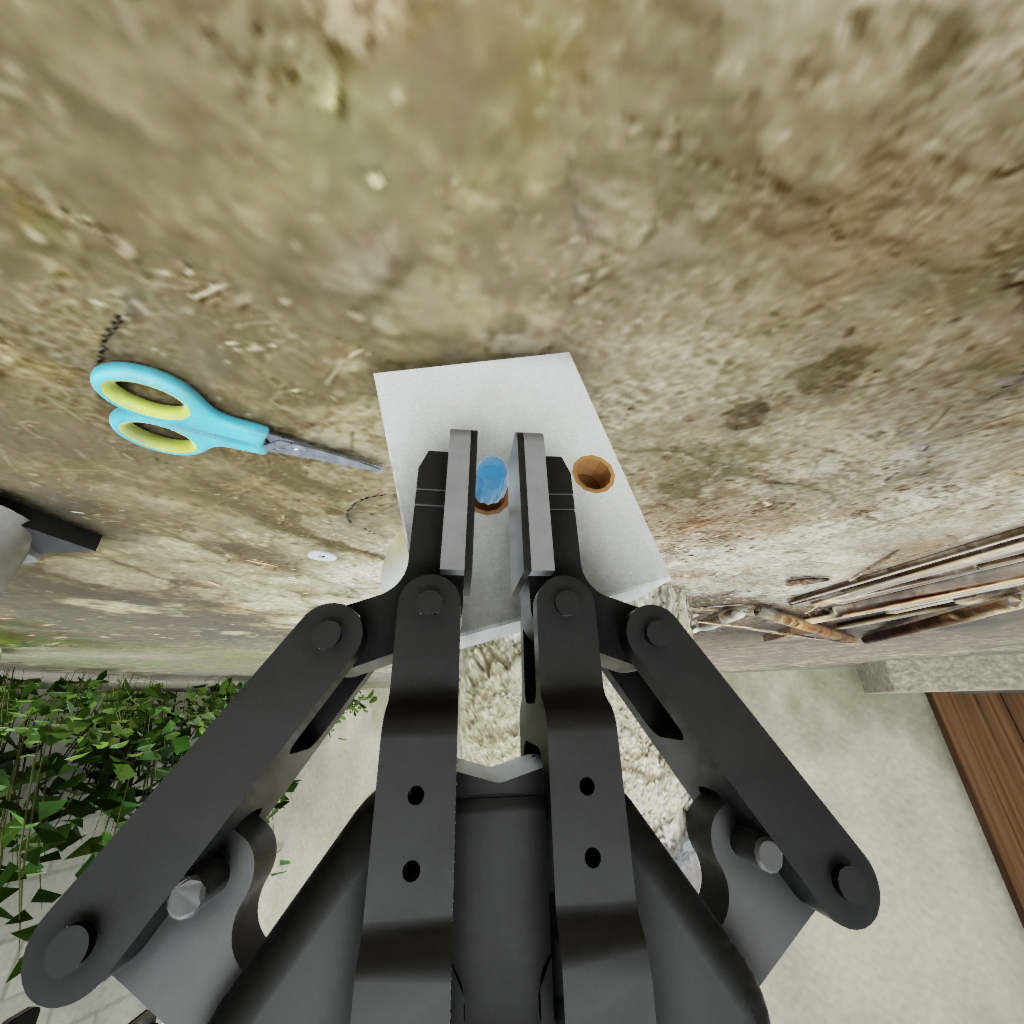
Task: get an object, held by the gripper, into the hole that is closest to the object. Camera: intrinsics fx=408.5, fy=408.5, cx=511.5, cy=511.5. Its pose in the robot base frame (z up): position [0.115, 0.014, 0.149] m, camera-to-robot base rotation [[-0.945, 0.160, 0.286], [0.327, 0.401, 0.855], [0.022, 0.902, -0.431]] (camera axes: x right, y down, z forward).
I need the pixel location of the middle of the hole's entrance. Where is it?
[487, 493]
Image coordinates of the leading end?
[488, 487]
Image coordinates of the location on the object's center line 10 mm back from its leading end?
[490, 477]
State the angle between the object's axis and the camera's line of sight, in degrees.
19
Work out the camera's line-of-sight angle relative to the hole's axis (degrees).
28
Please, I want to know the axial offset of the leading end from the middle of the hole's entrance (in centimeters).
0.29
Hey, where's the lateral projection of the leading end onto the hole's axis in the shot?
[488, 489]
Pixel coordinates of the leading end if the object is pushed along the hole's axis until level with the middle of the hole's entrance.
[487, 492]
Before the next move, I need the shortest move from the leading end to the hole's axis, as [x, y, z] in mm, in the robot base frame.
[0.1, 0.0, 0.6]
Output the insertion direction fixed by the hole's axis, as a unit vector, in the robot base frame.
[0.45, 0.89, 0.00]
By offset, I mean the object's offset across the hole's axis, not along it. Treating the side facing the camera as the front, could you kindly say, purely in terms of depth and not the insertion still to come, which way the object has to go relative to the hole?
Toward the front
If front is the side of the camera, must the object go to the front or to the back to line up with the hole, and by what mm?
To the front, 0.6 mm.
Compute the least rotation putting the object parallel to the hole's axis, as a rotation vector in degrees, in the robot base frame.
[9, -5, 0]
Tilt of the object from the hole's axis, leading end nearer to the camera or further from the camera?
further
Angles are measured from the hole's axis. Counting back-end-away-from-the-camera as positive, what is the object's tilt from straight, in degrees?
-10 degrees
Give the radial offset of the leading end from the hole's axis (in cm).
0.06
